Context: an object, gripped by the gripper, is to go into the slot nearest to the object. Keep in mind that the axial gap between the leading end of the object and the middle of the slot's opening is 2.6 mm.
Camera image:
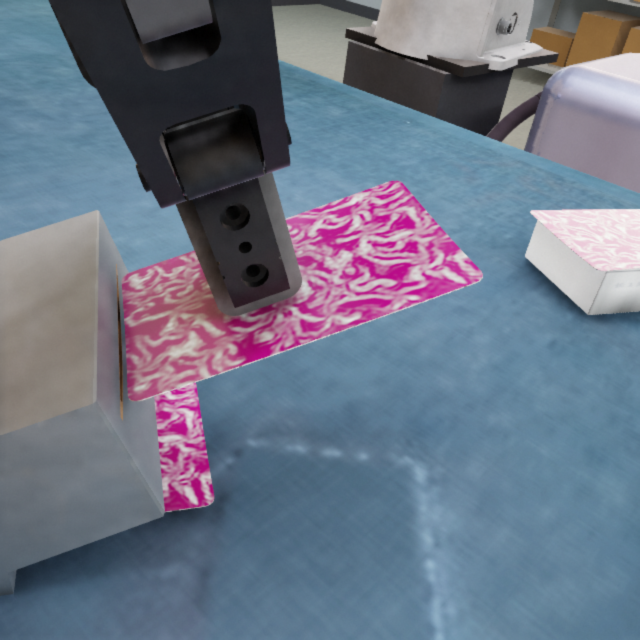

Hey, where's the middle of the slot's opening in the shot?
(119, 331)
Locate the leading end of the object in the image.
(124, 332)
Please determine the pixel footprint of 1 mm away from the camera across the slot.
0.8
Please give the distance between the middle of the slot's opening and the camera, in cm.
18.0 cm
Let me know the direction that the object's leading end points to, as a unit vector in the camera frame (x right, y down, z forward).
[-0.94, 0.34, -0.08]
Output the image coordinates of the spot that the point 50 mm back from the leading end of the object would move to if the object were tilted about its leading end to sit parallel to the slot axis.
(306, 271)
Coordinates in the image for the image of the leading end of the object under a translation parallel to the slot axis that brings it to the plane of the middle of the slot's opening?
(115, 335)
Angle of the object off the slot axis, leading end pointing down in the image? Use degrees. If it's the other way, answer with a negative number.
+1
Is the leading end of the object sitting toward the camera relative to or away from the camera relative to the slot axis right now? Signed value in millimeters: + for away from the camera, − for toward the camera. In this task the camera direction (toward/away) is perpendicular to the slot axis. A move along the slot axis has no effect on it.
-7.0
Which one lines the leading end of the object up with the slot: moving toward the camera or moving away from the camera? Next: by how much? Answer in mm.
Away, 7.0 mm
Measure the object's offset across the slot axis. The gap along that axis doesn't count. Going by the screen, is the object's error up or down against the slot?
The error is down on the screen.
